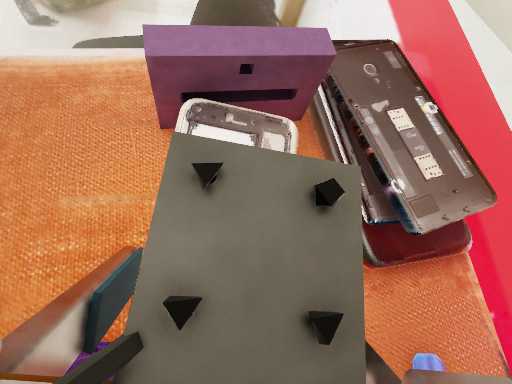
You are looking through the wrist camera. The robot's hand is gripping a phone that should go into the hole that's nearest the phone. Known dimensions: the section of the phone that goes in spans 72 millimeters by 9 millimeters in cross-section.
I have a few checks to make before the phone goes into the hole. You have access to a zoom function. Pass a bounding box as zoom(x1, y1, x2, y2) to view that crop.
zoom(150, 30, 340, 220)
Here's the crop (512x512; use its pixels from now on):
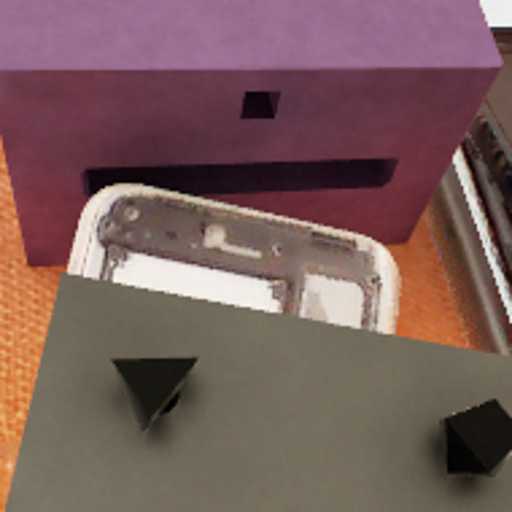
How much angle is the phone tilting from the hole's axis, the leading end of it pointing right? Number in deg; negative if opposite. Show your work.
Leading end at [250, 217]
10 mm back along its center line: [243, 254]
If it were straight, that would be at [258, 254]
The difference has a component of 14.3 px left
At about 4.44 px/mm, that's 14.3 / 4.44 = 3.2 mm
Its rear end leans asin(3.2 / 10) = 19° that way, so its leading end points right
So: 19
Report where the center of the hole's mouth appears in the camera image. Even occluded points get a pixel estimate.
[245, 178]
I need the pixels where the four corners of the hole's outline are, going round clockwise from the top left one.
[81, 168], [400, 157], [387, 187], [83, 200]
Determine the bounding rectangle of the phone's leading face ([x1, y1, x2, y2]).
[116, 174, 383, 255]
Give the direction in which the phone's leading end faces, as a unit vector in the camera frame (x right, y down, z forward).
[0.13, -0.94, 0.32]
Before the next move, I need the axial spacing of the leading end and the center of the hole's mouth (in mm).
9.2 mm
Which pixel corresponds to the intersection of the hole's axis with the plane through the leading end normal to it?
[252, 211]
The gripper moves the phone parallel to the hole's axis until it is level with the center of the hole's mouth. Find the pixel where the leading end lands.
[243, 184]
